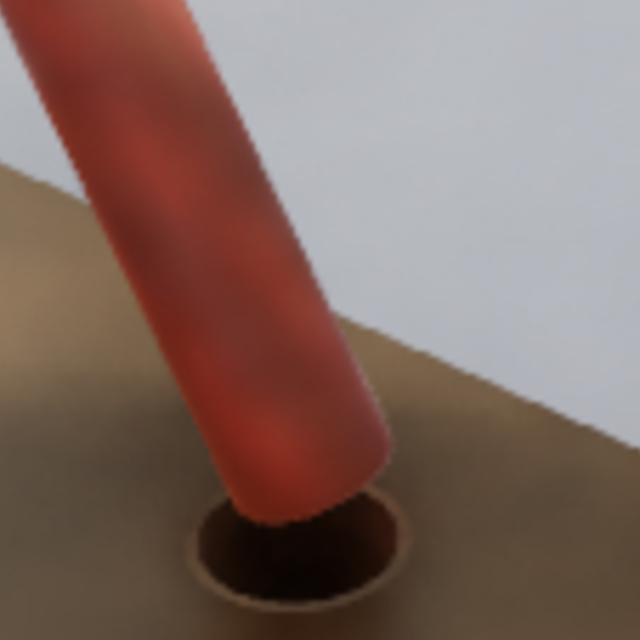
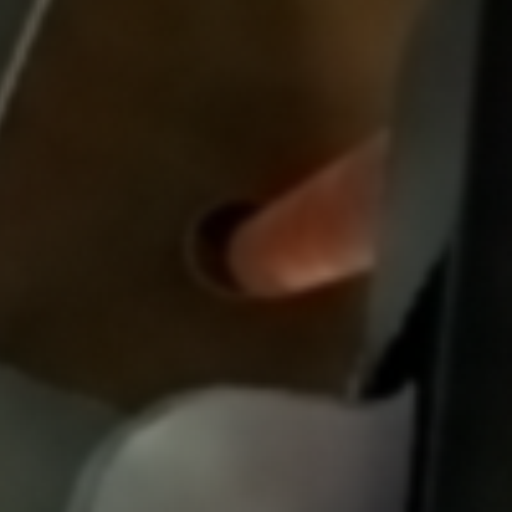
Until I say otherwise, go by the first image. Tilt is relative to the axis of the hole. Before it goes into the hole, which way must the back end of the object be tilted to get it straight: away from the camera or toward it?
The back end must be tilted 13° toward the camera.

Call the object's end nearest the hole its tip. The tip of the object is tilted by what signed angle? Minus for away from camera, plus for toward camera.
+13°

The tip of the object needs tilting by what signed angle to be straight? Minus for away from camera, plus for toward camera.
-13°

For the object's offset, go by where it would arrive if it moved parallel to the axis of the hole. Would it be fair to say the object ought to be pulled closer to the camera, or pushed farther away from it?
pulled

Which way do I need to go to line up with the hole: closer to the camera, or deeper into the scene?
Closer to the camera.

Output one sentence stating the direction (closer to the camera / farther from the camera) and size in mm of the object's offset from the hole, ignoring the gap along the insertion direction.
The object is 2.7 mm farther from the camera.

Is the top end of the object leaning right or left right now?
Left

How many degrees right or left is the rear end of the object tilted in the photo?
20° left.

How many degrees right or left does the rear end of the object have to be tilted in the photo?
20° right.

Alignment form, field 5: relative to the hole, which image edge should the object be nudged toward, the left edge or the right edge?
Left edge

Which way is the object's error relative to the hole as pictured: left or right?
Right
